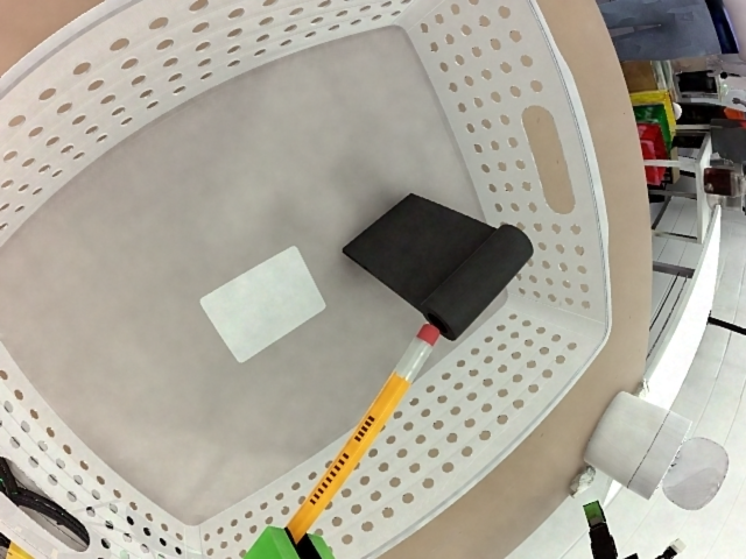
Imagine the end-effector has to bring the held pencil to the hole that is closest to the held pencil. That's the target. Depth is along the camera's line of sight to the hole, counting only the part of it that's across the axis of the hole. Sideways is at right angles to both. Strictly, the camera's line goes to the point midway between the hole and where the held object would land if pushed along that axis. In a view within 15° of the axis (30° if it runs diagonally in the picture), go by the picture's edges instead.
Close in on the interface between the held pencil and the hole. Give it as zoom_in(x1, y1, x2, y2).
zoom_in(360, 280, 480, 400)
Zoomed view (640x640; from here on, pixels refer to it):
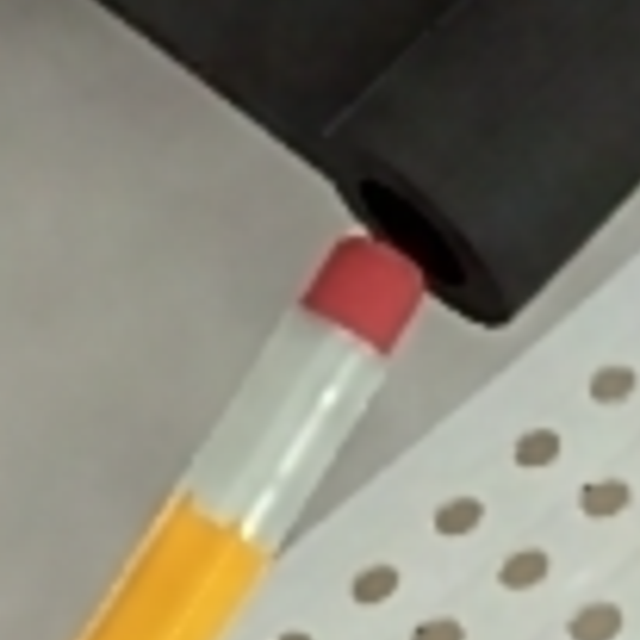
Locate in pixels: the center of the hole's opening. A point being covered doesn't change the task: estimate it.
(411, 233)
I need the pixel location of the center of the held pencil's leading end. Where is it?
(389, 254)
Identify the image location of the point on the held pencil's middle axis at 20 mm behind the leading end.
(221, 526)
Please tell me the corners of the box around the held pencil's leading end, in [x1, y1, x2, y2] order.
[345, 226, 433, 281]
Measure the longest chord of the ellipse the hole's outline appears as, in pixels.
145 px
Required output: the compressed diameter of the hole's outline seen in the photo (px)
39 px
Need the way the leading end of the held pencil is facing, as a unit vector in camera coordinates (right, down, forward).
[0.54, -0.82, 0.21]
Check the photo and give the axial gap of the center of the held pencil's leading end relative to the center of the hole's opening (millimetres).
3 mm
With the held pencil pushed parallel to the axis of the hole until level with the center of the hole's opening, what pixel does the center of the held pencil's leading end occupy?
(425, 218)
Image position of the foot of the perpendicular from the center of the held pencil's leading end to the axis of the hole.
(376, 267)
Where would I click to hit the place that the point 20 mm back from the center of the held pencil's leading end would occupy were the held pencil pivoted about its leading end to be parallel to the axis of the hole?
(159, 474)
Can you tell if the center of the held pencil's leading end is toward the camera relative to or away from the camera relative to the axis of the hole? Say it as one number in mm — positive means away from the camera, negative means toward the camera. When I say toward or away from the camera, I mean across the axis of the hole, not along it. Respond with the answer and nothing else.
-5
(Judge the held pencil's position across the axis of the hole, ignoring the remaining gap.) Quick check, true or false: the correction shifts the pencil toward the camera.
False
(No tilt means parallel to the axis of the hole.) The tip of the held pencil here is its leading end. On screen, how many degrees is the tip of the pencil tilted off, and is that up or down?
15°, up
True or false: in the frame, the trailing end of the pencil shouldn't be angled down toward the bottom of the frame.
True
